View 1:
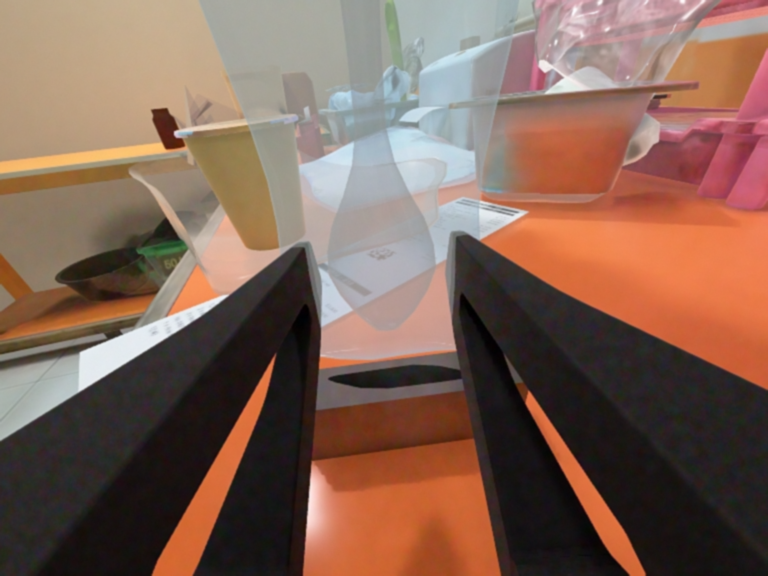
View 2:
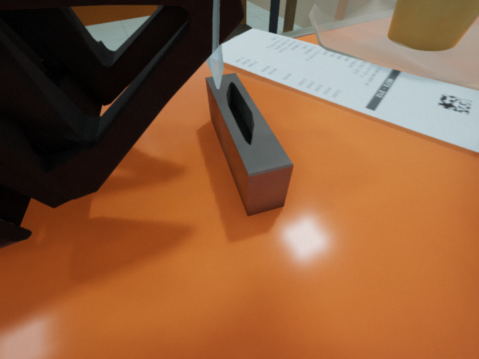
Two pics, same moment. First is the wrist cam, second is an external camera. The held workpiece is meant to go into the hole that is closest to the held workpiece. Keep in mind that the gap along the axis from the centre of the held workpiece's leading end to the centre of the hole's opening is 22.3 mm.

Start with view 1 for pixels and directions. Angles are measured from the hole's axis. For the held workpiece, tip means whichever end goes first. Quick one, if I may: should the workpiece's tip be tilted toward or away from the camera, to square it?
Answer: Away
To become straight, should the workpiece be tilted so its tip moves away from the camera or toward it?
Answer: It should be tilted so its tip moves away from the camera.
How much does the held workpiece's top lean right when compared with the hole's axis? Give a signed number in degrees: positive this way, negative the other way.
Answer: 1
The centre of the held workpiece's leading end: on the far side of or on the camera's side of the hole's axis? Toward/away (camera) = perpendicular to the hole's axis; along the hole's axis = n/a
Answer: camera's side
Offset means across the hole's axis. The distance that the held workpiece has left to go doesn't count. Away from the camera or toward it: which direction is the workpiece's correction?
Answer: Away from the camera.
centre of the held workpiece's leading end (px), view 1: x=389, y=353
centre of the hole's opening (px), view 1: x=401, y=376
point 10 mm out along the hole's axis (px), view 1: x=399, y=355
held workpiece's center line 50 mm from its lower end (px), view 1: x=372, y=154
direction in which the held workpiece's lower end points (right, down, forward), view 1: [0.07, 0.86, 0.50]
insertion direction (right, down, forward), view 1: [0.09, 0.84, 0.54]
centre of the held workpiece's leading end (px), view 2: x=210, y=59
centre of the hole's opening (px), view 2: x=239, y=108
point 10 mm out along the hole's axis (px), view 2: x=239, y=88
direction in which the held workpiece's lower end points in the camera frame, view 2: [-0.03, 0.63, 0.77]
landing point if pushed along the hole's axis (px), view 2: x=215, y=108
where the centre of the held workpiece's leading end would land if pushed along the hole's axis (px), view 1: x=394, y=404
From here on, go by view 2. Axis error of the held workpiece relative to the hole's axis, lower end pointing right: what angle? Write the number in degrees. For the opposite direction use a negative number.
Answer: -3
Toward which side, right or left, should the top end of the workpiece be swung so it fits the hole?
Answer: left
